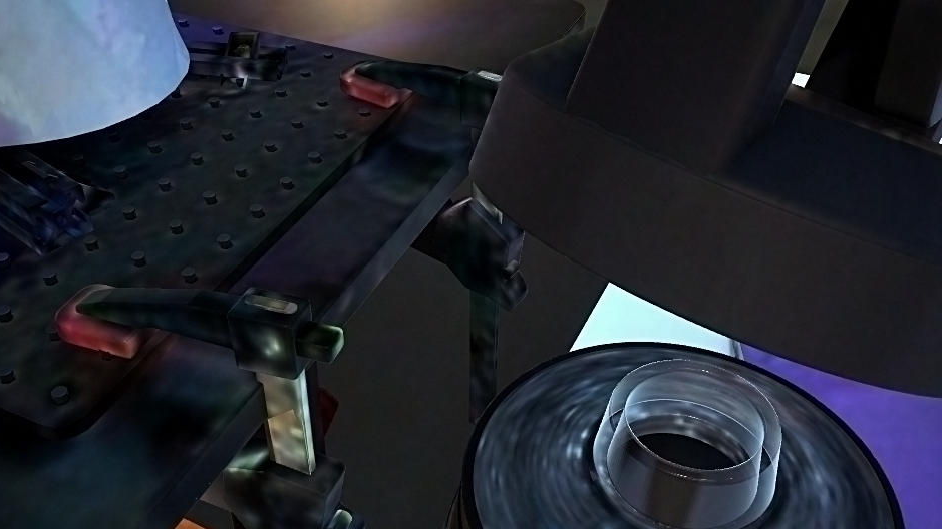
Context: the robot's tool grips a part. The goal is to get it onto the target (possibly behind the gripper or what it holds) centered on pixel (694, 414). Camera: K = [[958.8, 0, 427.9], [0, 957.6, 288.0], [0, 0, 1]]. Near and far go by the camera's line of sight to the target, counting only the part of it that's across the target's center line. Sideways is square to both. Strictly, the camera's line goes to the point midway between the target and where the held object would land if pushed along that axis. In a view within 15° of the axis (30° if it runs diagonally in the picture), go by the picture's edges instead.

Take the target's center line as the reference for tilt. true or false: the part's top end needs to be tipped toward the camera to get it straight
true
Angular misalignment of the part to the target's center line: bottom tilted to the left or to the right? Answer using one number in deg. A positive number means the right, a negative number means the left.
-11
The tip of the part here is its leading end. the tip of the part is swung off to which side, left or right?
left
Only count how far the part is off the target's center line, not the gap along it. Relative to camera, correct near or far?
Far
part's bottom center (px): (718, 257)
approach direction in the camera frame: [0.00, 0.78, 0.63]
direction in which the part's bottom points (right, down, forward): [-0.32, 0.89, 0.33]
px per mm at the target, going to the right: 6.3
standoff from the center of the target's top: 34.2 mm
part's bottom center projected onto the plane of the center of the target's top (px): (678, 423)
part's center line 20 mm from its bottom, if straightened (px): (748, 133)
